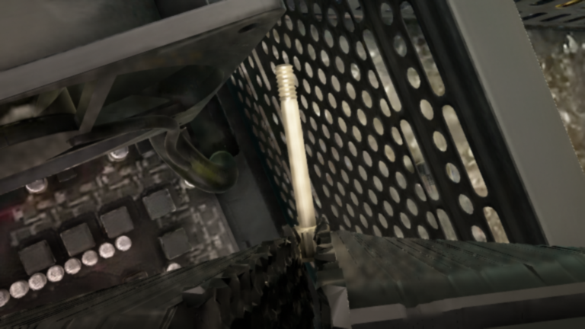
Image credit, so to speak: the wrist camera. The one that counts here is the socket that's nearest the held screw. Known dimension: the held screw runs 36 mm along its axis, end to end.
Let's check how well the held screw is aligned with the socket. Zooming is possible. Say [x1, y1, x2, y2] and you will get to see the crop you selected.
[160, 0, 430, 270]
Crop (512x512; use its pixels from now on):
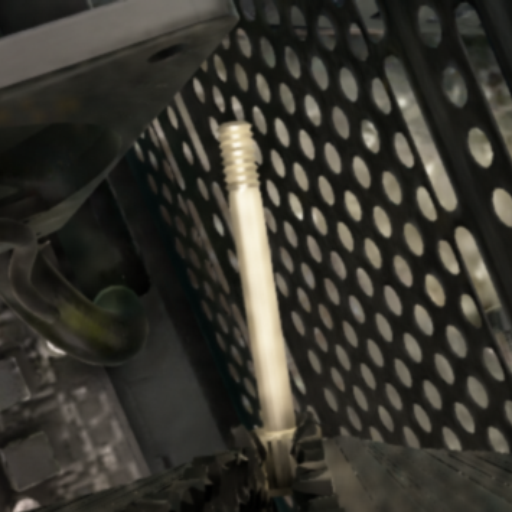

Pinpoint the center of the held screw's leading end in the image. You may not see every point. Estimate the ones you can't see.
[233, 123]

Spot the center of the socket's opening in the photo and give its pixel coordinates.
[167, 52]

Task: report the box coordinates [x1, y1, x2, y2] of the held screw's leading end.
[215, 119, 250, 126]

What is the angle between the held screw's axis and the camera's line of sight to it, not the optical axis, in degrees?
82

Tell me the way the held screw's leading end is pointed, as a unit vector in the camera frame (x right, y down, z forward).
[-0.15, -0.99, -0.03]

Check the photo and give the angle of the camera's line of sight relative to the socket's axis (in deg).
79

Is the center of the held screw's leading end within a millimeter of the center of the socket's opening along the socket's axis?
No

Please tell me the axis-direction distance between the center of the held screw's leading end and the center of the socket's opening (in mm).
8.4

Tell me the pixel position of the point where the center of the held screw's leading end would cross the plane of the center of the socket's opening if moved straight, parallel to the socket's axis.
[198, 42]

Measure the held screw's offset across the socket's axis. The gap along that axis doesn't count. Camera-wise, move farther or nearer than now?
Nearer
